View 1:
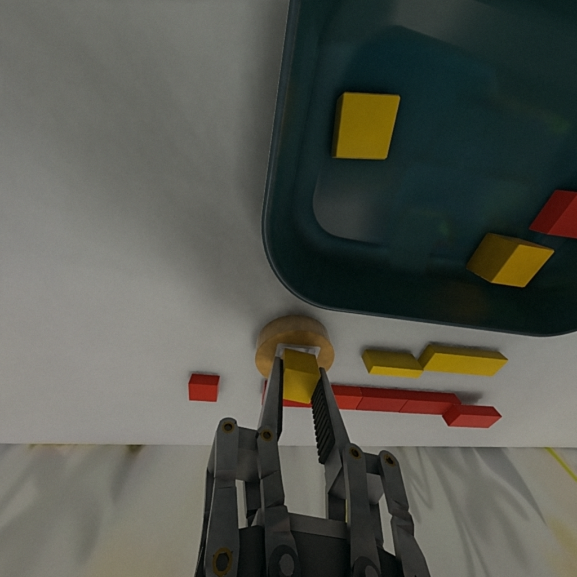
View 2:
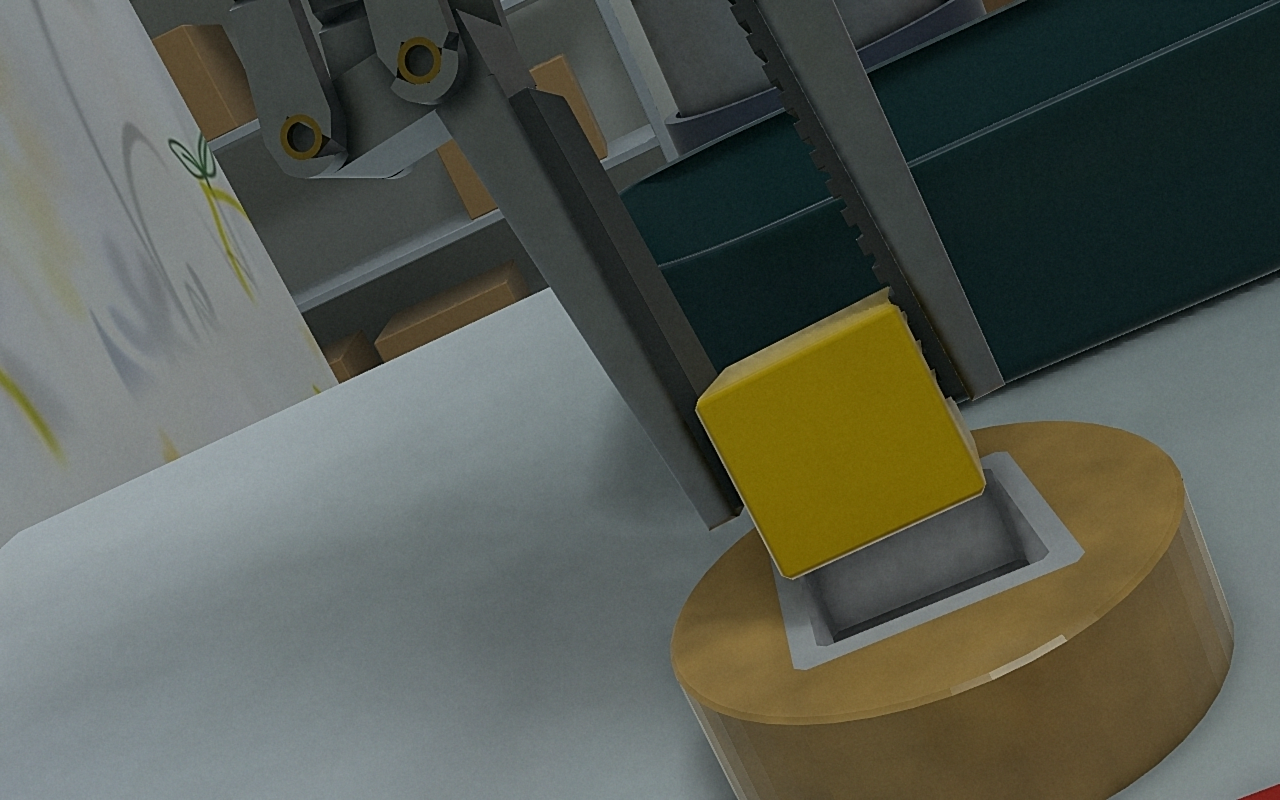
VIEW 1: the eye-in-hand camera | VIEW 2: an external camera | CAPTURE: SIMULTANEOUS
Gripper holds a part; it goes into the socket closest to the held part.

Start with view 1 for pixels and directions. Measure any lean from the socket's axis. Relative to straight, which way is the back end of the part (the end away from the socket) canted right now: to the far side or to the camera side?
Camera side

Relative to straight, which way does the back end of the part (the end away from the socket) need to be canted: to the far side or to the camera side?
Far side

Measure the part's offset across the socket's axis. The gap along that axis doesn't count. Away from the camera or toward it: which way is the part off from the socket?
toward

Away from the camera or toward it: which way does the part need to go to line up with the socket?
away

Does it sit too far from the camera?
No.

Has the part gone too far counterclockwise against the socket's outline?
No
